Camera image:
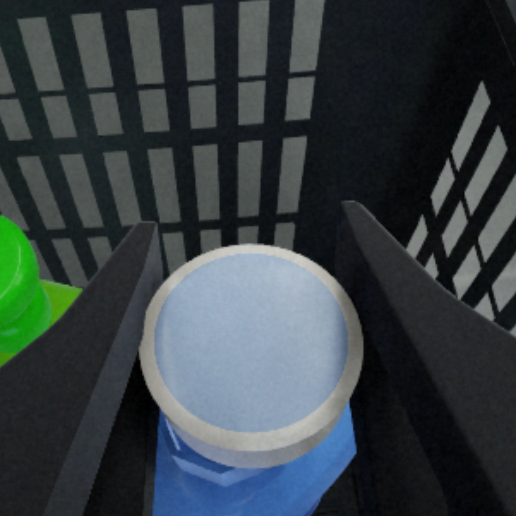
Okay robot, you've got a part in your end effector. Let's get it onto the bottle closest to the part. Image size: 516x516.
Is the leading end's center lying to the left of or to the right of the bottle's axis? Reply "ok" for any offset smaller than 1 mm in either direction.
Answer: Right
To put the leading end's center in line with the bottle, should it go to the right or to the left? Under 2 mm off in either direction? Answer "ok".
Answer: Left
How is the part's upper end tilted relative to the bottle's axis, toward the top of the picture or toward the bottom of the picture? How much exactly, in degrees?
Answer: Down, 2°
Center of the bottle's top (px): (219, 410)
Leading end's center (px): (252, 378)
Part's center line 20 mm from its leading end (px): (251, 343)
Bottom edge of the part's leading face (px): (251, 469)
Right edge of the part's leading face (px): (348, 378)
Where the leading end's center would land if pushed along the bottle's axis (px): (254, 408)
